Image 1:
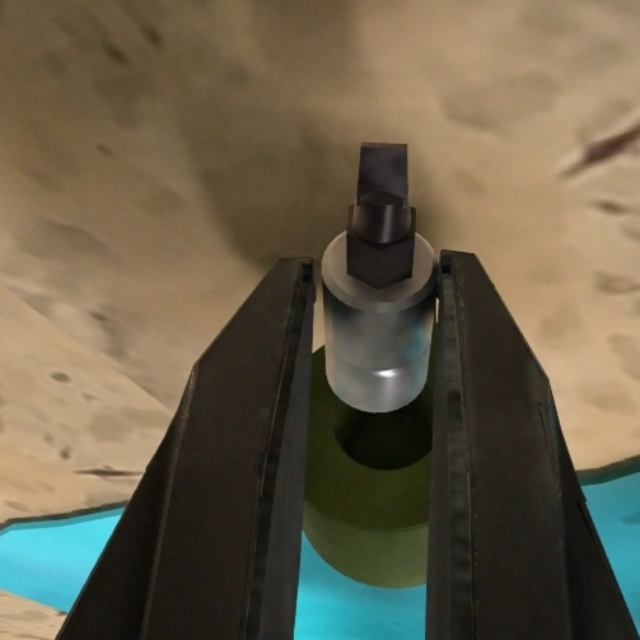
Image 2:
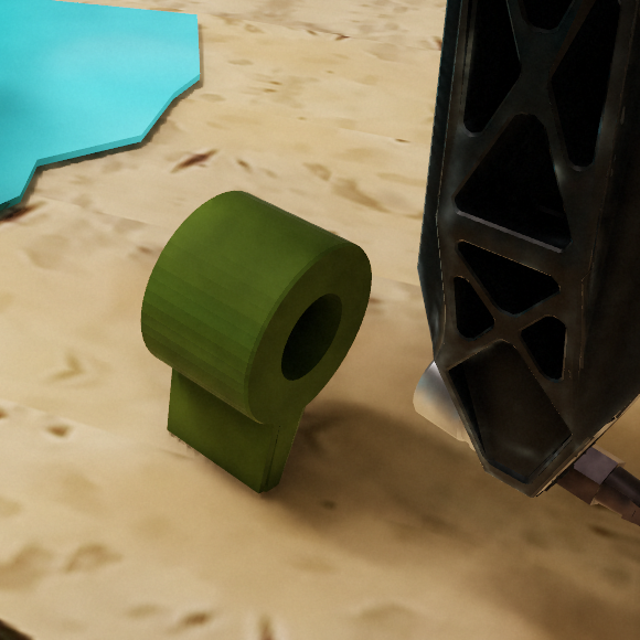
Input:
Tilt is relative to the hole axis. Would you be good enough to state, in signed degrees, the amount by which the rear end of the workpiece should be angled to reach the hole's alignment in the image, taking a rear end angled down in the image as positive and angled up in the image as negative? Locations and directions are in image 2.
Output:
-4.1°
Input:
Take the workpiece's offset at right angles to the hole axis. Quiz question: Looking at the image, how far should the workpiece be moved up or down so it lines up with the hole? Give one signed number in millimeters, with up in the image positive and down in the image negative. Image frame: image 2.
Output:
-3.9 mm
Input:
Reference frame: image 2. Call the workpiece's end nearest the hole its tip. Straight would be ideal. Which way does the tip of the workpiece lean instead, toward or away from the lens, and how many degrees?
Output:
Away from the lens, 2.3°
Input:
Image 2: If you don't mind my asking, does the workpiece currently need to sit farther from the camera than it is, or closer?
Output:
farther
